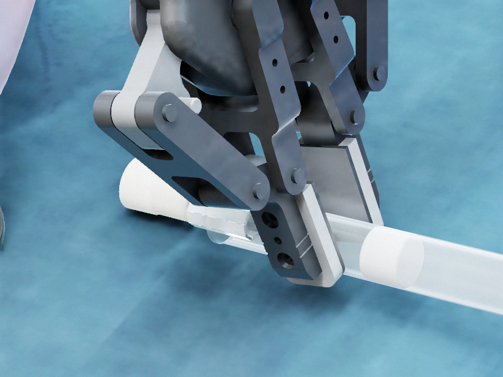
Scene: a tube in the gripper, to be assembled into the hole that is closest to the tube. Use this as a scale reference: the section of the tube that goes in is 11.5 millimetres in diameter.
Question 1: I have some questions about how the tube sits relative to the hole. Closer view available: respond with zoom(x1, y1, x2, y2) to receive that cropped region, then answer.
zoom(160, 150, 280, 270)
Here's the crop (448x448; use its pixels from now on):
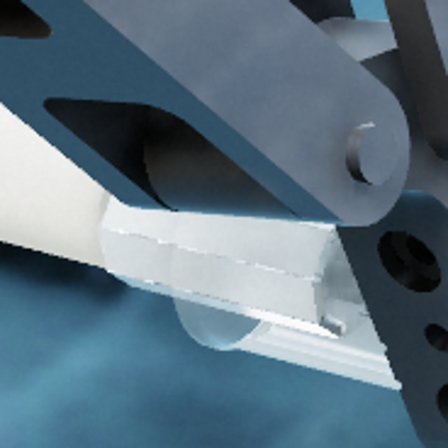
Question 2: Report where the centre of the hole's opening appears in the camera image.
[135, 196]
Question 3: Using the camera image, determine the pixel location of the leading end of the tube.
[140, 221]
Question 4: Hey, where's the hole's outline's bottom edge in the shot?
[113, 261]
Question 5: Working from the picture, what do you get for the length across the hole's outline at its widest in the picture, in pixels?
134 px
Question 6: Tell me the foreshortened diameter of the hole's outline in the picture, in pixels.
64 px
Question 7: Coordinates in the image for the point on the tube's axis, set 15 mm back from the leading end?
[268, 253]
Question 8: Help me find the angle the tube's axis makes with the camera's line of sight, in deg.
55°
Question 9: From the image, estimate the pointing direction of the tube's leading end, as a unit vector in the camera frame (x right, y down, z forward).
[-0.81, -0.19, 0.55]
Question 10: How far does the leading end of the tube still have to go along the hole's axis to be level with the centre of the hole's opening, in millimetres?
4.6 mm
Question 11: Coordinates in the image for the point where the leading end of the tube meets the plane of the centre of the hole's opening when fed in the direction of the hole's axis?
[99, 207]
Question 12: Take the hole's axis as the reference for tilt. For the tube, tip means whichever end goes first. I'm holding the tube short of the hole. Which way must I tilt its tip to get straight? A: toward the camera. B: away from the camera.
A
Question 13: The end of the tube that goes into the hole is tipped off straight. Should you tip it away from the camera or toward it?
toward
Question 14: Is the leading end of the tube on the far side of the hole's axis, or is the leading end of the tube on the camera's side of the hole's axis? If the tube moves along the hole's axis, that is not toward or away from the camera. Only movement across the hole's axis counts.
Camera's side
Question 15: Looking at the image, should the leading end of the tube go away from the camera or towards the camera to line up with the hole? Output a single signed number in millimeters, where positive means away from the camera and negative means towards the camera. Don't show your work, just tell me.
6.1
